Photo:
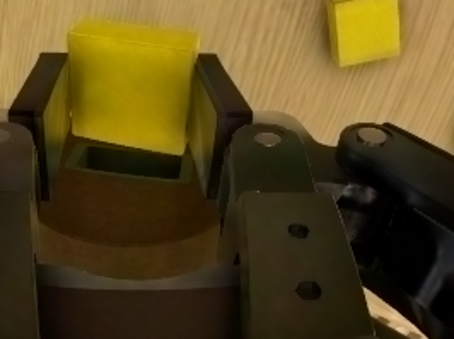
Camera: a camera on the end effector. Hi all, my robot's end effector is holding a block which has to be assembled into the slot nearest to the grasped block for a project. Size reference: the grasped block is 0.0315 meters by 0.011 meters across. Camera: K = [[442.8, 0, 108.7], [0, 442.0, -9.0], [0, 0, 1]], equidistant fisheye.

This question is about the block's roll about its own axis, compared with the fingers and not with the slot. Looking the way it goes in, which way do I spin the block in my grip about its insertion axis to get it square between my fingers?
Counterclockwise
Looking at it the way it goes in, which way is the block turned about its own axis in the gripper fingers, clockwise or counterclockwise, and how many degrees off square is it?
16° clockwise
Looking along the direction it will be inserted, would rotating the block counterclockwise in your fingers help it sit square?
Yes
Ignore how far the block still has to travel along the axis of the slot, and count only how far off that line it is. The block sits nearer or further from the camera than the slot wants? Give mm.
Nearer, 20 mm.
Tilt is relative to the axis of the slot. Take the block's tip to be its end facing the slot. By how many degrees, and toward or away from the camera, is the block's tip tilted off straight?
7 degrees, away from the camera.
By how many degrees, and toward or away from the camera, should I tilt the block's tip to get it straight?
7 degrees, toward the camera.
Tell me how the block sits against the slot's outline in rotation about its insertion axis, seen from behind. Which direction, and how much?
Clockwise, 4 degrees
